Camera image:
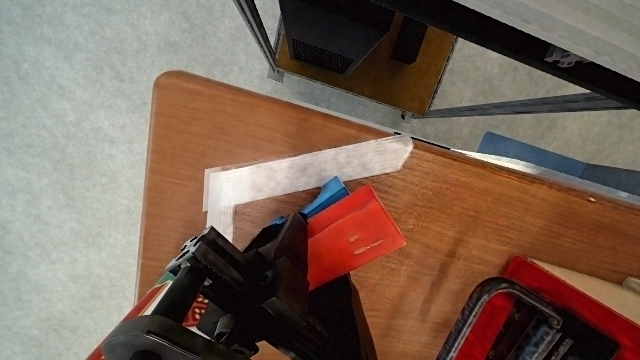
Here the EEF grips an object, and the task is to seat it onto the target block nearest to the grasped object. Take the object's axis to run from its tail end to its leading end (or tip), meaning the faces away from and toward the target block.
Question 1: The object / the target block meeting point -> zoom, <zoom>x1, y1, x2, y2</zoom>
<zoom>190, 80, 470, 360</zoom>
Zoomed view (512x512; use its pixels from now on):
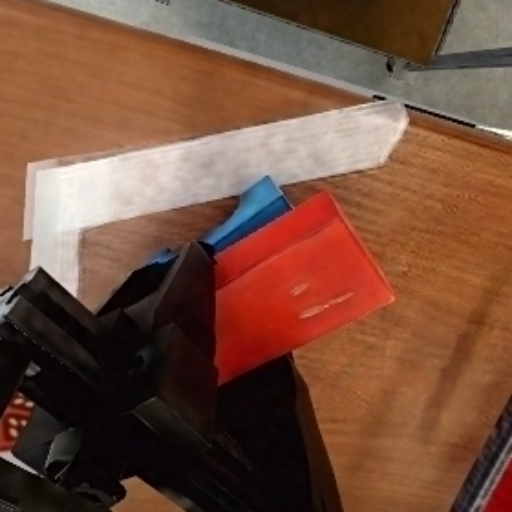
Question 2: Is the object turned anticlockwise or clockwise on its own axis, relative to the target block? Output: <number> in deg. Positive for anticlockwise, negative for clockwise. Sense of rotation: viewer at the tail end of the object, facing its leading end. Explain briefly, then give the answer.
Across its leading end, its midline runs from [105, 365] to [353, 227]
Matched to the target block, that would run from [106, 366] to [352, 226]
So it's rolled about 1° clockwise
Answer: -1
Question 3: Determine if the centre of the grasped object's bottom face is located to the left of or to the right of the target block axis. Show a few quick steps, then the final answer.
Leading end at [217, 303], target block at [231, 285]
Gap along the axis ≈ 9.8 mm
Pushed straight on, it lands at [216, 285]
Its miss has a component of 14.5 px to the left
Scale that way ≈ 3.2 px/mm
Offset = 14.5 / 3.2 = 4.5 mm
Answer: left
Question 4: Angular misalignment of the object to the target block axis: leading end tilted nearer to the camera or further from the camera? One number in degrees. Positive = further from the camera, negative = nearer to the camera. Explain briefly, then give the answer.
If it were straight, the object would be seen about 32° from end-on
It's seen about 43° from end-on
Its tail end leans 43 - 32 = 11° further from the camera, so its leading end points nearer to the camera
Answer: -11
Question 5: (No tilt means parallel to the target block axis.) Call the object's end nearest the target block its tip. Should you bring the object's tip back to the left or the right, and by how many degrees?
The left, 5°
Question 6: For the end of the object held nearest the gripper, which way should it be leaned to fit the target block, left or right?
right
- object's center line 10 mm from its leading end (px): [215, 329]
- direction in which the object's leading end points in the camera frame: [0.00, -0.42, 0.91]
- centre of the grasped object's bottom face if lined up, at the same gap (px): [233, 302]
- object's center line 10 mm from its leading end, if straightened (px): [218, 324]
